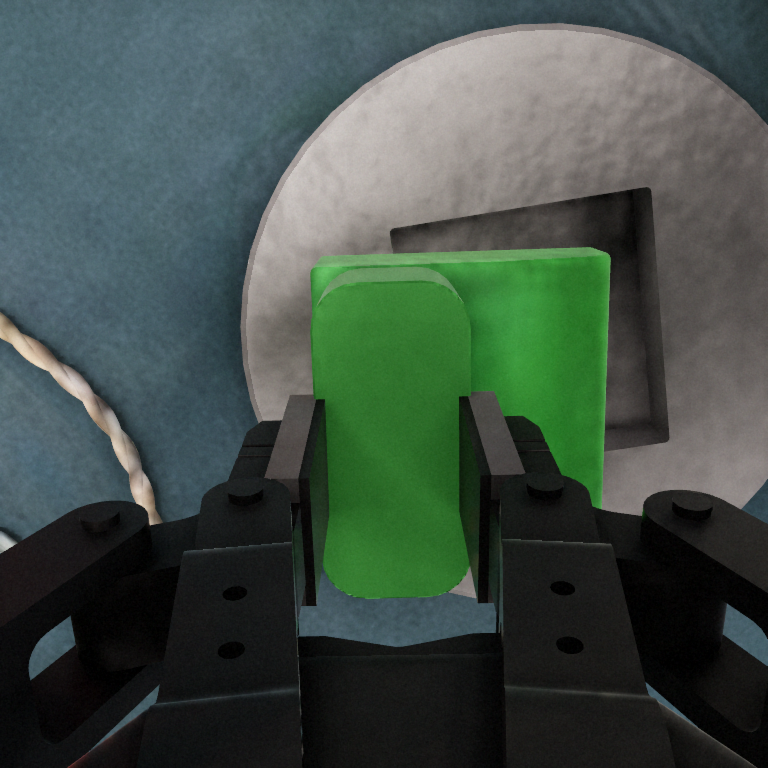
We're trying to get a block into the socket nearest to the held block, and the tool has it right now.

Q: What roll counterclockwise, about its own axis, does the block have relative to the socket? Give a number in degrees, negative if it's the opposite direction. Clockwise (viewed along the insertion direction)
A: -7
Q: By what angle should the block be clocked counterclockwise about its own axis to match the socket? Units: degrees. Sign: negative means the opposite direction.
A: 7
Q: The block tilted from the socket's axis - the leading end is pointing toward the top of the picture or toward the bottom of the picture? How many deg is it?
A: Down, 1 degree
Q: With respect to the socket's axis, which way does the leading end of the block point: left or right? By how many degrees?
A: 0 degrees
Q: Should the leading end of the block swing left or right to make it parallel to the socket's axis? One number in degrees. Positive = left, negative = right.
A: 0
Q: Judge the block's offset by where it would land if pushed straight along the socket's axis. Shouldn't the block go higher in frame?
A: Yes
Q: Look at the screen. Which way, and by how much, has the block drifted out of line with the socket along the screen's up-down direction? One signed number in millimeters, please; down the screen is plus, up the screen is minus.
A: +6.9 mm
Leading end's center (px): (457, 388)
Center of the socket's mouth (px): (534, 339)
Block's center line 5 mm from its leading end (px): (459, 393)
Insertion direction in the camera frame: [0.00, -0.26, 0.97]
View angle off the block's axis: 15 degrees
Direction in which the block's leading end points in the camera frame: [0.00, -0.24, 0.97]
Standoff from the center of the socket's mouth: 24.2 mm
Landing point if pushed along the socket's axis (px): (449, 364)
